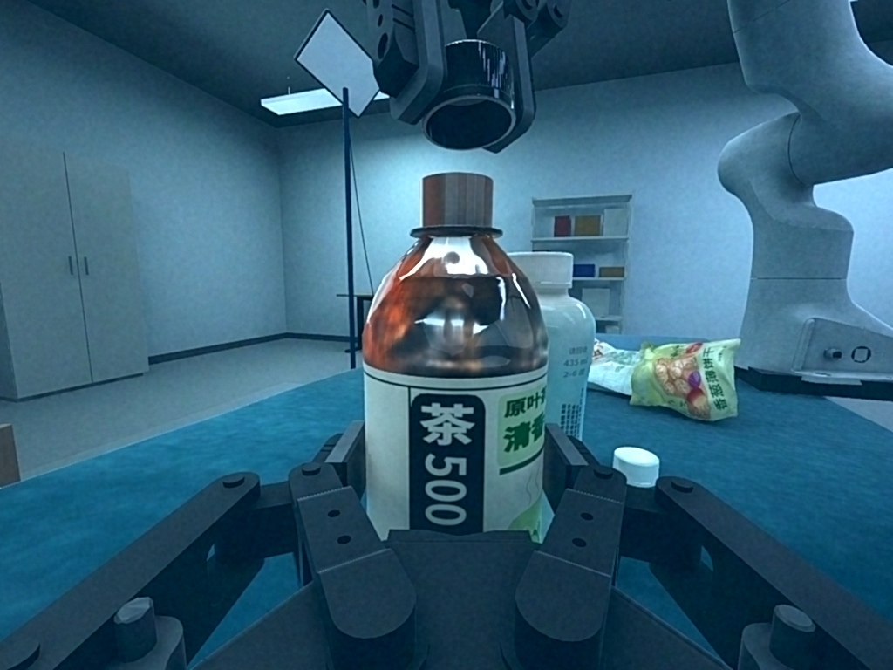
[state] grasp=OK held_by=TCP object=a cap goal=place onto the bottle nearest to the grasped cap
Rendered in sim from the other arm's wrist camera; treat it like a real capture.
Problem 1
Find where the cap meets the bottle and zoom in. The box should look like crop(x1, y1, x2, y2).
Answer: crop(390, 40, 580, 230)
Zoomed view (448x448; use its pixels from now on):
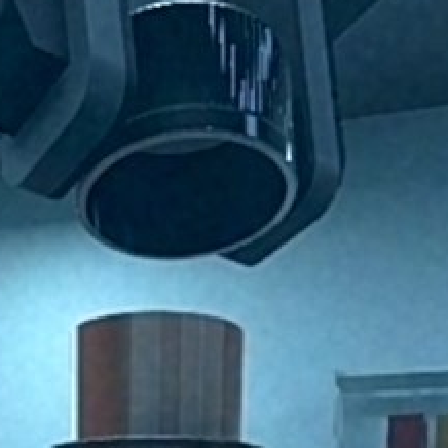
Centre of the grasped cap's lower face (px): (185, 203)
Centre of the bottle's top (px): (157, 334)
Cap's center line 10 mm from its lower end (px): (181, 132)
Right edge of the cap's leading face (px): (295, 195)
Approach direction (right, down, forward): [-0.01, 0.99, 0.14]
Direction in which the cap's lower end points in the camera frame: [0.06, 1.00, -0.04]
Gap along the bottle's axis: 15.6 mm
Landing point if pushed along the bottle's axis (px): (183, 323)
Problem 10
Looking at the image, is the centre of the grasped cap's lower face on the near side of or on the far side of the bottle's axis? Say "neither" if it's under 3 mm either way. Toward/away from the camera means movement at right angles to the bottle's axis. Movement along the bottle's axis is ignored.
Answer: Near side
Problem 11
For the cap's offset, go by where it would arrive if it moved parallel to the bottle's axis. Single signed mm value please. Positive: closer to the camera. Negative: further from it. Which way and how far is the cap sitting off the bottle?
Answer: 5.9
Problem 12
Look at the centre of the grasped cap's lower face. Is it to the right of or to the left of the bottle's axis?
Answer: Right
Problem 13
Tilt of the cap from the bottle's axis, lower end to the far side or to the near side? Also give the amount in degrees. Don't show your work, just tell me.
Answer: 10° to the near side
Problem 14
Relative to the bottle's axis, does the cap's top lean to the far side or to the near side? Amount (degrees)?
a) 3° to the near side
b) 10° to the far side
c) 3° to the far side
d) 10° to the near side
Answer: b
